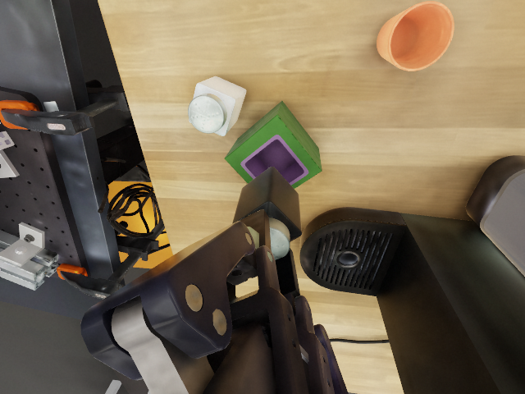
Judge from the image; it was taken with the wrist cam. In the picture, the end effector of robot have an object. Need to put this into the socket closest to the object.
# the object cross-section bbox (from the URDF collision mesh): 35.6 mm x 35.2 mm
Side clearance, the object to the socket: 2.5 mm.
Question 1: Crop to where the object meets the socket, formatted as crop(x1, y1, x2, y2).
crop(200, 110, 330, 240)
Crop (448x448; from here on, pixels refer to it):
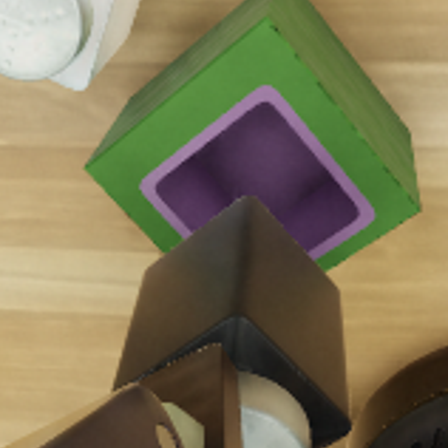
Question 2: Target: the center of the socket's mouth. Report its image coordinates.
(256, 200)
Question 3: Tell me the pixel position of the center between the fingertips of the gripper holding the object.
(221, 438)
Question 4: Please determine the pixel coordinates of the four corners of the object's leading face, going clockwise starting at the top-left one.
(139, 270), (250, 187), (345, 291), (234, 363)
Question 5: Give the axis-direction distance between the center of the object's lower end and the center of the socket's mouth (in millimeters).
27.7 mm
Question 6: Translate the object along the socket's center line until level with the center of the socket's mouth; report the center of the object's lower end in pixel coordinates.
(253, 229)
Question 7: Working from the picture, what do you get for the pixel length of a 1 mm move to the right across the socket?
3.8
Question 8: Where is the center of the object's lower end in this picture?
(242, 281)
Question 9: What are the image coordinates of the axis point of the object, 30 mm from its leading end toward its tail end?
(235, 354)
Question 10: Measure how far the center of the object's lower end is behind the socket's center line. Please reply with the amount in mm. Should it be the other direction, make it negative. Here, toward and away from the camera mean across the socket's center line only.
8.4
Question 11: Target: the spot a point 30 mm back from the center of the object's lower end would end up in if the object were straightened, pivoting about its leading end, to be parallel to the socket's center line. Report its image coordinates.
(226, 351)
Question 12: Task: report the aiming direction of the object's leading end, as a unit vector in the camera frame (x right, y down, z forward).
[0.07, -0.54, 0.84]
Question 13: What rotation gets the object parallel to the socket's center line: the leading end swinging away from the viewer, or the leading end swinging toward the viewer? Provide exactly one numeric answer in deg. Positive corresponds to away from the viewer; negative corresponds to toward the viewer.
1
